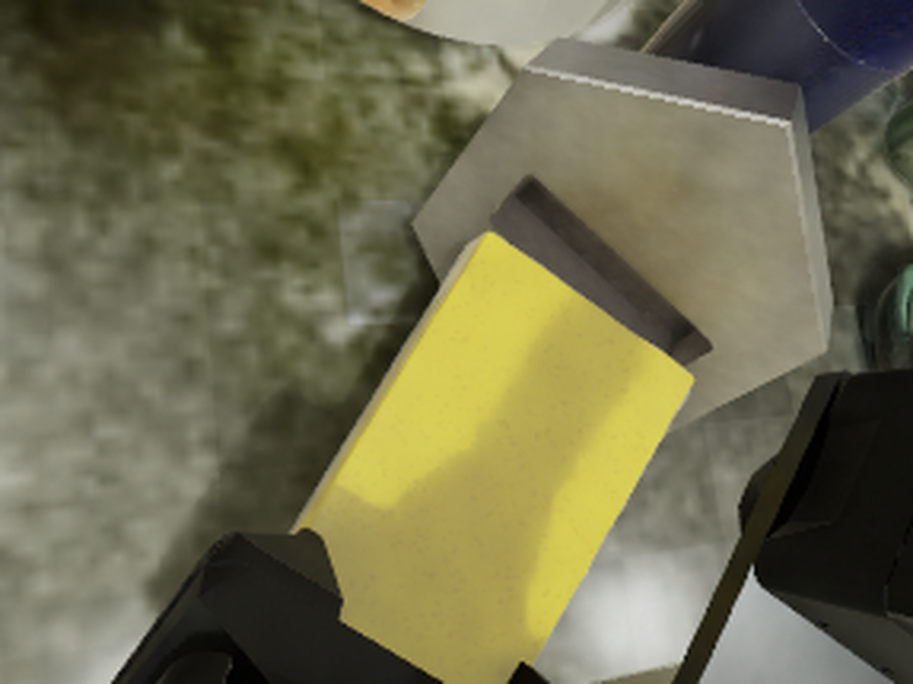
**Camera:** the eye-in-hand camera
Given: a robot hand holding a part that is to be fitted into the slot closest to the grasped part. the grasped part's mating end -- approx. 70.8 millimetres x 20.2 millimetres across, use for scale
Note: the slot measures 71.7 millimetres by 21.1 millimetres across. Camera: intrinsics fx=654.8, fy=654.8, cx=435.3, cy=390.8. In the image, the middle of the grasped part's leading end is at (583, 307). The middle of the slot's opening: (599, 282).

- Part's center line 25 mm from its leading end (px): (536, 385)
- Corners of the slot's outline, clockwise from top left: (528, 170), (718, 346), (661, 380), (485, 220)
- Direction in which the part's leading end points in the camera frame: [0.52, -0.85, 0.09]
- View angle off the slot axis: 35 degrees
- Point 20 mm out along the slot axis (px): (577, 321)
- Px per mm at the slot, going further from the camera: 3.0
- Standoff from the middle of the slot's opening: 13.4 mm
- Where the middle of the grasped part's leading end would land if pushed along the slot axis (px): (597, 281)
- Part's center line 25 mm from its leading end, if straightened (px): (552, 361)
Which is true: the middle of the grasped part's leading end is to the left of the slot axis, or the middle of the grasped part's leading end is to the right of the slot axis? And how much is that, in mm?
Left, 0.5 mm
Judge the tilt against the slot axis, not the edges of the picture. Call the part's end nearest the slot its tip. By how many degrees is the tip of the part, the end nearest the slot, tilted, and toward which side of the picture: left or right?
2° to the right
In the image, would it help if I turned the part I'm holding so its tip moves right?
No
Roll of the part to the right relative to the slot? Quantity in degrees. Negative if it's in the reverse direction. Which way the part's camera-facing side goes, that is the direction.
2
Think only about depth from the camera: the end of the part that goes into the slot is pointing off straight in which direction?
Toward the camera
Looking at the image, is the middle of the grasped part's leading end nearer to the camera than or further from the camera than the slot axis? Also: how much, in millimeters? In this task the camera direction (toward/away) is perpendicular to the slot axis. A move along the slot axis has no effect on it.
0.0 mm
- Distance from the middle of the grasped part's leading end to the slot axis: 0.5 mm
